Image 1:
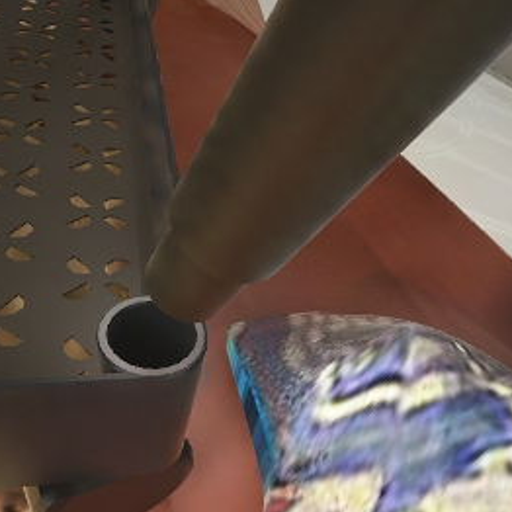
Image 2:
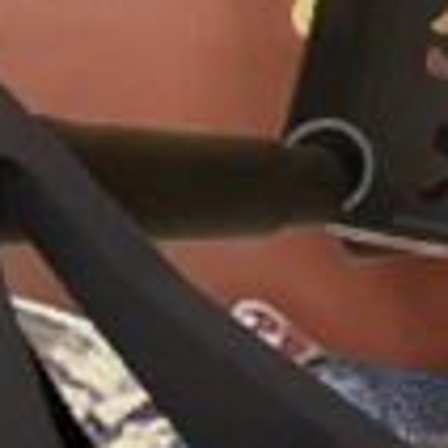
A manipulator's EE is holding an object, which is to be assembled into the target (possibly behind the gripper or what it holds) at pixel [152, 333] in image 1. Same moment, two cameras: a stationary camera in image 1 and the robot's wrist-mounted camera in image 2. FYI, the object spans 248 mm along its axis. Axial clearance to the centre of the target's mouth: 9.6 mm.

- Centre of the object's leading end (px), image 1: (186, 284)
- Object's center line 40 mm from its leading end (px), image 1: (327, 100)
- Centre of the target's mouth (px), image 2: (324, 168)
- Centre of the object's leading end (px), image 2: (315, 187)
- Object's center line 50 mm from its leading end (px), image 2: (108, 183)
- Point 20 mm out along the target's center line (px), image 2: (297, 144)
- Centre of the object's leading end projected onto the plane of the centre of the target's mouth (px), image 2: (327, 197)
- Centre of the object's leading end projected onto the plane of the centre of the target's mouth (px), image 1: (181, 324)
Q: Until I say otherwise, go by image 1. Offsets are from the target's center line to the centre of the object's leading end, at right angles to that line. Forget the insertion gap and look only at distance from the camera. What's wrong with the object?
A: Too far from the camera.
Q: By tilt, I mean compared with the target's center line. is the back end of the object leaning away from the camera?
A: no
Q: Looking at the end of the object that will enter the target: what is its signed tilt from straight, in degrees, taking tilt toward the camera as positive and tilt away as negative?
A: -17°
